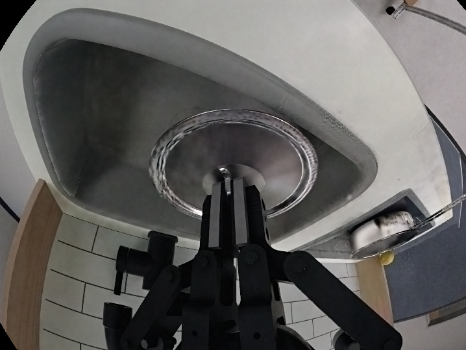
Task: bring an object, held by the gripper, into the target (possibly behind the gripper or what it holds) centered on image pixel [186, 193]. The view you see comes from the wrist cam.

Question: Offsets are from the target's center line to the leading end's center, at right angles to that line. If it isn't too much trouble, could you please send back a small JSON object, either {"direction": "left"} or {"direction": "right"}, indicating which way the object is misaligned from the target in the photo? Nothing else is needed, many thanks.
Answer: {"direction": "right"}

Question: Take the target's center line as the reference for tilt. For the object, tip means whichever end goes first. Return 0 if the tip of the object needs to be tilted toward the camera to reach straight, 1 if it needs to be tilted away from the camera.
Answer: 0

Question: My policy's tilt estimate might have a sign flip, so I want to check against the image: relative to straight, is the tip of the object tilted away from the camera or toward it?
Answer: The tip is tilted away from the camera.

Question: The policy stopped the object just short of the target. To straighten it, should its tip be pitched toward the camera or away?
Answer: Its tip should be pitched toward the camera.

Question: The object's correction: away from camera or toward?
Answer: Away from the camera.
